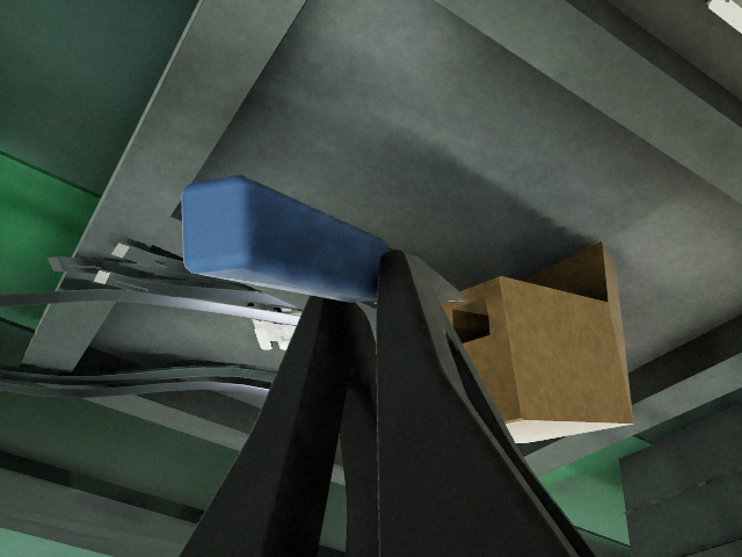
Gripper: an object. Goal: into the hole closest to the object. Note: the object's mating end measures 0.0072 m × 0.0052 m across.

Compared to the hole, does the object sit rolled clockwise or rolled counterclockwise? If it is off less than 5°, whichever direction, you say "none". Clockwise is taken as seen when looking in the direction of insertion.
clockwise
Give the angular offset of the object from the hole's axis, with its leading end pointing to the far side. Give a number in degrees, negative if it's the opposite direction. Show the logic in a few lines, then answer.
If it were straight, the object would be seen about 42° from end-on
It's seen about 14° from end-on
Its tail end leans 42 - 14 = 28° to the near side, so its leading end points to the far side
Answer: 28
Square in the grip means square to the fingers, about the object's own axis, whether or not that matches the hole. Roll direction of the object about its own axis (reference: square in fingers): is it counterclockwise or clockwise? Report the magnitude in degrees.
clockwise, 16°
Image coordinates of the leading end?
[460, 300]
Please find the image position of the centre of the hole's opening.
[470, 321]
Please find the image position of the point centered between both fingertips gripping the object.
[373, 285]
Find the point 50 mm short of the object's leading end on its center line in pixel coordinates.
[397, 280]
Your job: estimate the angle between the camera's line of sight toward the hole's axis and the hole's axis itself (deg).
41°
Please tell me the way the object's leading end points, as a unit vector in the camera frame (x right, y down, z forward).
[0.35, 0.10, 0.93]
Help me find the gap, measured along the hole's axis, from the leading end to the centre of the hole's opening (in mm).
5.9 mm
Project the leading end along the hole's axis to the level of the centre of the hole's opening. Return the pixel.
[475, 303]
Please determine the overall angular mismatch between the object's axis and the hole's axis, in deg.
28°
